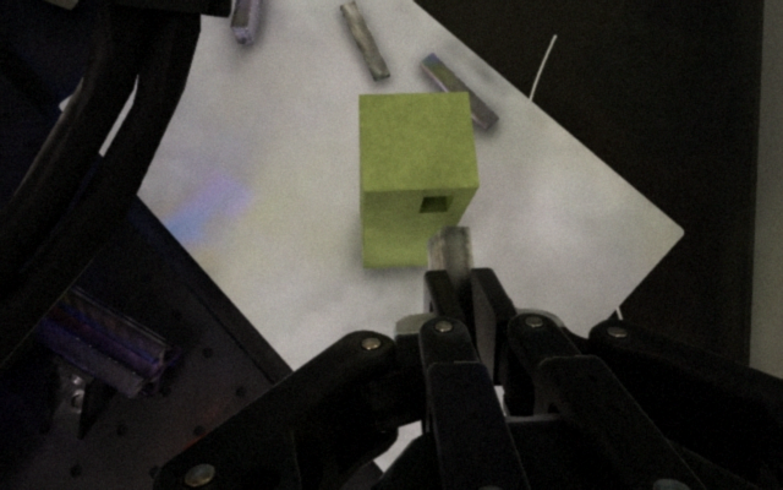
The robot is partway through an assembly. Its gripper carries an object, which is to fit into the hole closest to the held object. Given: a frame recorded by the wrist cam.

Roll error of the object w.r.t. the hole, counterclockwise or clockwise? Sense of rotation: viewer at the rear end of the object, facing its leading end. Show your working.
Across its leading end, its midline runs from (434, 232) to (459, 234)
Matched to the hole, that would run from (433, 233) to (461, 233)
So it's rolled about 15° clockwise
Answer: clockwise

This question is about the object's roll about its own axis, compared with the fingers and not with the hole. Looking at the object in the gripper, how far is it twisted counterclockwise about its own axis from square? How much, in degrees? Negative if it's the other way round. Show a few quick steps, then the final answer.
Across its leading end, its midline runs from (434, 232) to (459, 234)
Square in the fingers, that would run from (433, 233) to (461, 232)
So it's rolled about 17° clockwise
Answer: -17

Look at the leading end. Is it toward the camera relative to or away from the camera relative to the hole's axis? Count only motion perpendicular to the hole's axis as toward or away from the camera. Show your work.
Leading end at (447, 233), hole at (436, 204)
Gap along the axis ≈ 10.0 mm
Pushed straight in, it lands at (444, 206)
Its miss has a component of 3.0 px away from the camera
Scale that way ≈ 0.95 px/mm
Offset = 3.0 / 0.95 = 3.2 mm
Answer: away

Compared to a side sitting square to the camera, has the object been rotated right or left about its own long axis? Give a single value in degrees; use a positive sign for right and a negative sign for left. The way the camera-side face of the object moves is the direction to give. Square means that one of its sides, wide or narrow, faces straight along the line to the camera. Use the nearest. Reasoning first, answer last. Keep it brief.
Across its leading end, its midline runs from (434, 232) to (459, 234)
Square to the camera, that would run from (433, 234) to (461, 232)
So it's rolled about 26° right
Answer: +26

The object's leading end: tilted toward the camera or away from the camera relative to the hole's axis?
away

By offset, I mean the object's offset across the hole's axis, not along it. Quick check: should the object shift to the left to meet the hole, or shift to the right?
It should shift to the left.

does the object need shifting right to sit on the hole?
no

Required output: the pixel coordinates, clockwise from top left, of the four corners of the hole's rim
(423, 196), (455, 195), (447, 212), (418, 213)

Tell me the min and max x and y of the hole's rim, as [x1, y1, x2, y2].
[418, 195, 455, 213]

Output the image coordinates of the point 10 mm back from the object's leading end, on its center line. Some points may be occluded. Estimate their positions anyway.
(450, 260)

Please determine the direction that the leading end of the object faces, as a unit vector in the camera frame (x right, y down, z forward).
[-0.05, -0.93, 0.35]

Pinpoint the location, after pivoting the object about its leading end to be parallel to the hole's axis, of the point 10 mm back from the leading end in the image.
(450, 260)
